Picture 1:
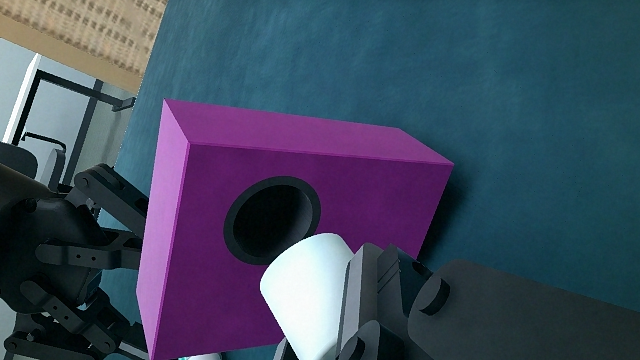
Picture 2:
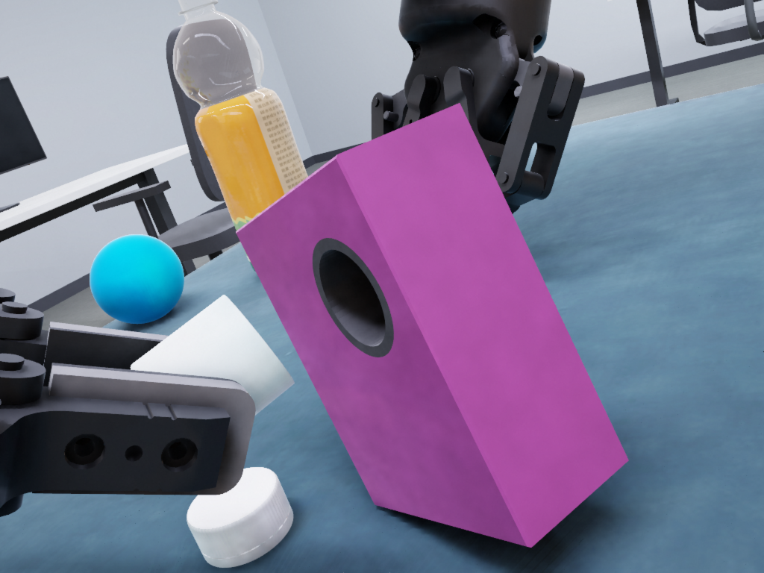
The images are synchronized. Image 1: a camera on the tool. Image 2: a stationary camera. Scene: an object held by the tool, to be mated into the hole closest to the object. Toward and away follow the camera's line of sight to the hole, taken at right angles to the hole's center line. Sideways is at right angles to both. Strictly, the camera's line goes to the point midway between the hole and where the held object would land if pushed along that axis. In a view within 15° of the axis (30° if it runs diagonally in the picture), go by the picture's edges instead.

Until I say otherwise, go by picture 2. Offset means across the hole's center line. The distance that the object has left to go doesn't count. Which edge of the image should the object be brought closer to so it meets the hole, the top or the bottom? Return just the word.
bottom
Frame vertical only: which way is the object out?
Toward the top
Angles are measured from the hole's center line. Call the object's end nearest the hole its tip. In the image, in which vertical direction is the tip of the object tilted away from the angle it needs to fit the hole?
Up
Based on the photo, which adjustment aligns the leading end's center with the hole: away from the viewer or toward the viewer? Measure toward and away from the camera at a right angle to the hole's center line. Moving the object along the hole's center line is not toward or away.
away
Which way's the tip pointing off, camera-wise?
Toward the camera.
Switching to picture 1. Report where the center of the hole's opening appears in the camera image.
[274, 222]
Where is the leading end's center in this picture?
[303, 266]
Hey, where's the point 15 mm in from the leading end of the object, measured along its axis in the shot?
[333, 313]
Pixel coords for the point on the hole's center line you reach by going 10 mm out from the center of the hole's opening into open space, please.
[286, 240]
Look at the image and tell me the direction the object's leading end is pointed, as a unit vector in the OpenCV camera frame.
[-0.51, -0.65, 0.56]
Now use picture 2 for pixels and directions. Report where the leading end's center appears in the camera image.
[259, 338]
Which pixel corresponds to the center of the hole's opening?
[351, 298]
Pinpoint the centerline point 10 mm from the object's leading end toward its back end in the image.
[222, 367]
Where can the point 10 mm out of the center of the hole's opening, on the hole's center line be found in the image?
[317, 317]
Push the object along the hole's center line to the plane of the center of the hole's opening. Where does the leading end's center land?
[350, 289]
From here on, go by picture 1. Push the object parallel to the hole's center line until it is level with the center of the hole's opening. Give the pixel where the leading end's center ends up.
[269, 217]
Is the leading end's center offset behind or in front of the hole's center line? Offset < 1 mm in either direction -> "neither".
in front
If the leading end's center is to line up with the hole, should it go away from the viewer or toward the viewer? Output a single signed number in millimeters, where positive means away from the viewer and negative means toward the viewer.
+3
